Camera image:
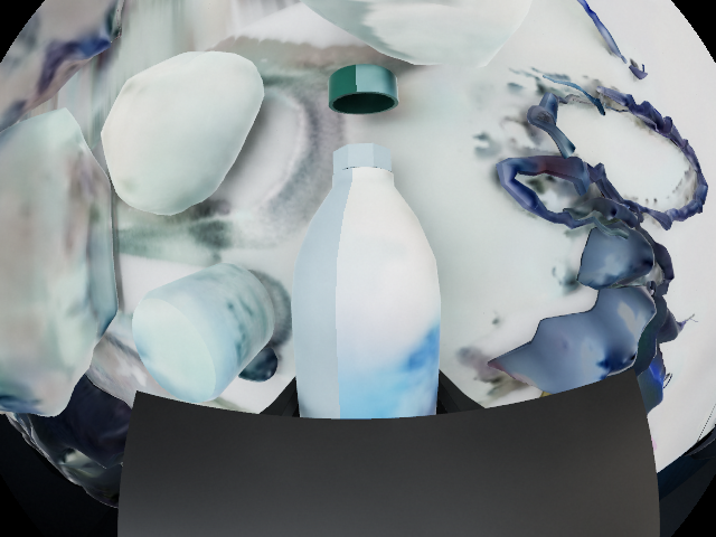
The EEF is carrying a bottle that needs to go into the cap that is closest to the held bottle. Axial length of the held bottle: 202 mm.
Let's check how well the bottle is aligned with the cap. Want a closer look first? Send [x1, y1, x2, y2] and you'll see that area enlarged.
[210, 80, 530, 400]
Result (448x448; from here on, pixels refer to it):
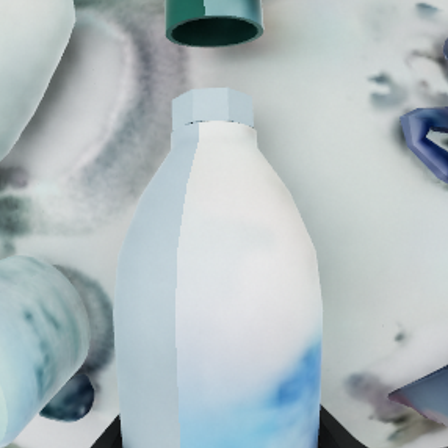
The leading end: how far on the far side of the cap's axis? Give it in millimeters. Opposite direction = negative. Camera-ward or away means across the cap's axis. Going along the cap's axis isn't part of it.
3.0
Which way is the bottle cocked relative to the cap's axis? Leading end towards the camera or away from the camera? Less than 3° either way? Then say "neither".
away
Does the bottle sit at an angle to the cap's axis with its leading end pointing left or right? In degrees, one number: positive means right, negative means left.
1
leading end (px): (212, 103)
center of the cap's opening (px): (214, 33)
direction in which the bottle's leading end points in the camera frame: [-0.02, -1.00, -0.02]
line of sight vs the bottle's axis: 68°
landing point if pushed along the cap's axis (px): (209, 36)
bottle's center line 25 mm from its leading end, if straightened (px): (215, 173)
